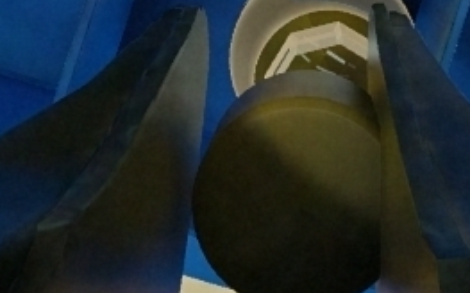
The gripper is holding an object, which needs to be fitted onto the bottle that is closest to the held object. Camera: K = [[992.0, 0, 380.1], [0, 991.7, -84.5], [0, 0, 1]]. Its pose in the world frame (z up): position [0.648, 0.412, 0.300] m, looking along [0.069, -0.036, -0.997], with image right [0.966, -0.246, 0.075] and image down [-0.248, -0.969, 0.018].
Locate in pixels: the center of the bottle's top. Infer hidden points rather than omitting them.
(330,103)

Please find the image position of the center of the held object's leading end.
(304,164)

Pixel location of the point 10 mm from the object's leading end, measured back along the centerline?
(303,185)

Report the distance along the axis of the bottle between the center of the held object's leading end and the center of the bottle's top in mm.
Hard to tell when looking along the axis: probably 1 to 17 mm. A side view would help.

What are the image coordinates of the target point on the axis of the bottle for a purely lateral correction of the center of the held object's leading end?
(332,117)

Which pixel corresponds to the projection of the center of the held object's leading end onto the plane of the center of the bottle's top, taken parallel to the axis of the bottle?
(304,146)

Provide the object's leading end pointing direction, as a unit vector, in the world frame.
[0.02, 0.01, -1.00]

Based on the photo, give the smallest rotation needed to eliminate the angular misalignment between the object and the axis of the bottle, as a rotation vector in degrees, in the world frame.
[0, 1, 0]

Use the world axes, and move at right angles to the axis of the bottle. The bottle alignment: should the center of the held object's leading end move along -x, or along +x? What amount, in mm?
5.4 mm +x

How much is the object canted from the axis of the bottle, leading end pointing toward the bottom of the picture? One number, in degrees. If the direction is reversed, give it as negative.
-0.7

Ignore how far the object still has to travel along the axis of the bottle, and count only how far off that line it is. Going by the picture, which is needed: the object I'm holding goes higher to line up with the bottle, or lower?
higher

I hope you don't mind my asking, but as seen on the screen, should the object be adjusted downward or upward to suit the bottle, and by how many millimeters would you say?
Upward, 6.5 mm
